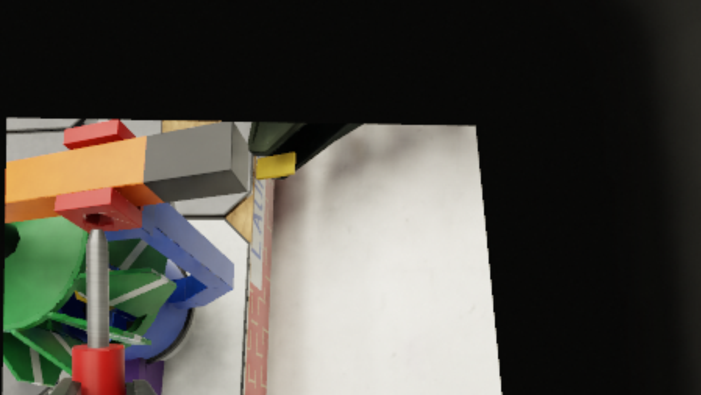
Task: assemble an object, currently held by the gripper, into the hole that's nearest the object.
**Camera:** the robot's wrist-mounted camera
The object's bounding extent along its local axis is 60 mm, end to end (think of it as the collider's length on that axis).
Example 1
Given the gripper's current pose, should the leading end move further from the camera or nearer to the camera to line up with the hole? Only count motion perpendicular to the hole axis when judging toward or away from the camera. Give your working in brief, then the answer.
Leading end at (97, 229), hole at (98, 219)
Gap along the axis ≈ 3.9 mm
Pushed straight in, it lands at (98, 216)
Its miss has a component of 3.6 px nearer to the camera
Scale that way ≈ 1.28 px/mm
Offset = 3.6 / 1.28 = 2.8 mm
=> further
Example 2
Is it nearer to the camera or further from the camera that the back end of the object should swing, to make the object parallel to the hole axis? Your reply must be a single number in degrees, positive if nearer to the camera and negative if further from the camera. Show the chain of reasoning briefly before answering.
If it were straight, the object would be seen about 70° from end-on
It's seen about 86° from end-on
Its back end leans 86 - 70 = 16° further from the camera, so its leading end points nearer to the camera
=> 16
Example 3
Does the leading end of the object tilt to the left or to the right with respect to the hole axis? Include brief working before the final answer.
Leading end at (97, 229)
30 mm back along its center line: (98, 339)
If it were straight, that would be at (85, 338)
The difference has a component of 13.1 px to the right
At about 3.78 px/mm, that's 13.1 / 3.78 = 3.5 mm
Its back end leans asin(3.5 / 30) = 7° that way, so its leading end points to the left
=> left
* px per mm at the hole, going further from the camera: 1.3
